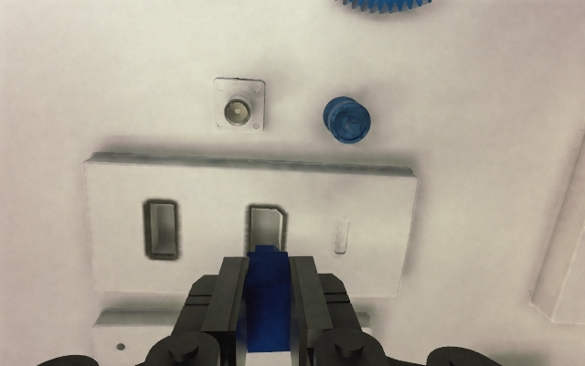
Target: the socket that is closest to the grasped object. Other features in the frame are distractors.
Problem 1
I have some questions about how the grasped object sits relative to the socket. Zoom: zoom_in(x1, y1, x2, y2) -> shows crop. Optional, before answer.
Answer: zoom_in(200, 160, 360, 320)
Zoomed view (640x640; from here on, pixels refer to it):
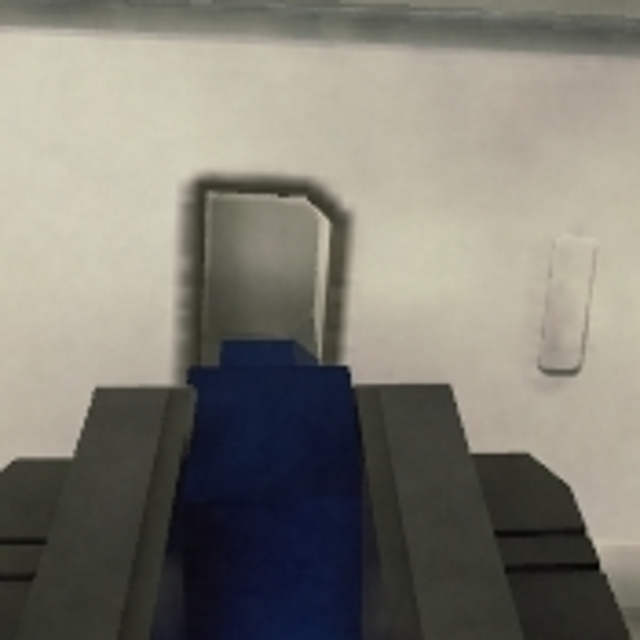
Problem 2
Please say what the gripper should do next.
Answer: Twist the grasped object 4 deg clockwise, as seen from its tail end. Move the grasped object 3 mm nearer to the camera. Then guide it straight in.
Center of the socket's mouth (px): (265, 296)
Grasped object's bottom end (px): (271, 431)
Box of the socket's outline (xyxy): [199, 192, 330, 393]
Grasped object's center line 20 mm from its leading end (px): (274, 584)
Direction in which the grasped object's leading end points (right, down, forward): [-0.07, -0.32, 0.95]
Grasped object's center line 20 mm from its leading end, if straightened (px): (277, 585)
